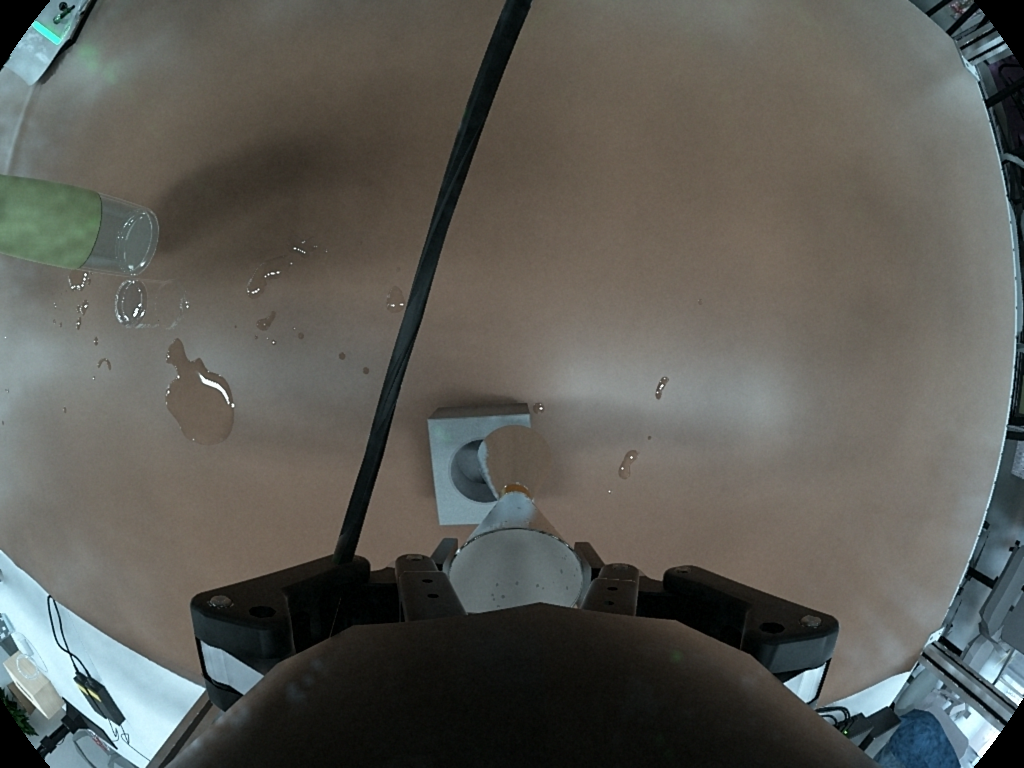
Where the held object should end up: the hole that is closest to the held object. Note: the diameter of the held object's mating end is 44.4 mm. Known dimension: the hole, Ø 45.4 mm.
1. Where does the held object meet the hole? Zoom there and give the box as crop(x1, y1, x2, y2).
crop(380, 310, 670, 600)
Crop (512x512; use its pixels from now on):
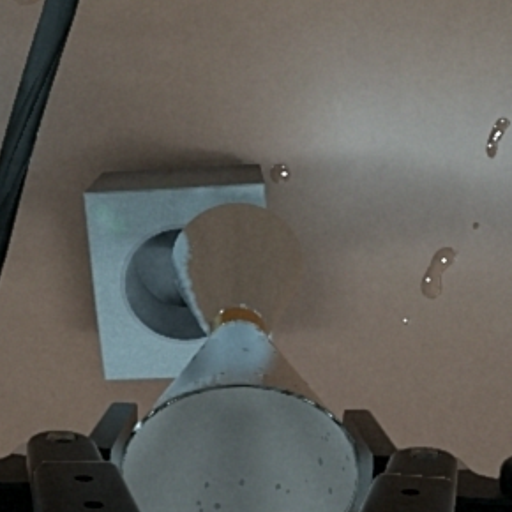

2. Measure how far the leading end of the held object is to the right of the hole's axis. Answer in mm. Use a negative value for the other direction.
18.5

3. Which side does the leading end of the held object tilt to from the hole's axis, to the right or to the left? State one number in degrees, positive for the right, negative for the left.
0

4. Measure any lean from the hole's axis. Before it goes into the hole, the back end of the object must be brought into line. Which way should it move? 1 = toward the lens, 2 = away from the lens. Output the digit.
1

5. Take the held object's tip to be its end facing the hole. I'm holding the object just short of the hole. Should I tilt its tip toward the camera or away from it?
Away from the camera.

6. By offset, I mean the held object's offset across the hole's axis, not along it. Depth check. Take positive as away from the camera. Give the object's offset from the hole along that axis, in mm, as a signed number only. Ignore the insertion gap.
-18.8

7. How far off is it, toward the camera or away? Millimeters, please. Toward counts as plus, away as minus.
+18.8 mm

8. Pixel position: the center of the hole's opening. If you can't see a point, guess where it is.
[184, 285]

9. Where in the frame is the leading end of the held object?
[237, 265]

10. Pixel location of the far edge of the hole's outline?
[180, 340]

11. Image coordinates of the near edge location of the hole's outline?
[187, 228]

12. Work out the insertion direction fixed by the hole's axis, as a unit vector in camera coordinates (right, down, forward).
[-0.01, -0.13, 0.99]

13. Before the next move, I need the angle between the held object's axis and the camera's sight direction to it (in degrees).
22°

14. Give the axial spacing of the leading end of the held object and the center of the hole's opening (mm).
28.1 mm

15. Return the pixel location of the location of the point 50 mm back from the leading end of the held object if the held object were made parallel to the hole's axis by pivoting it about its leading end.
[240, 320]

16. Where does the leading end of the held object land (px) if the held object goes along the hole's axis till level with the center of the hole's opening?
[236, 242]
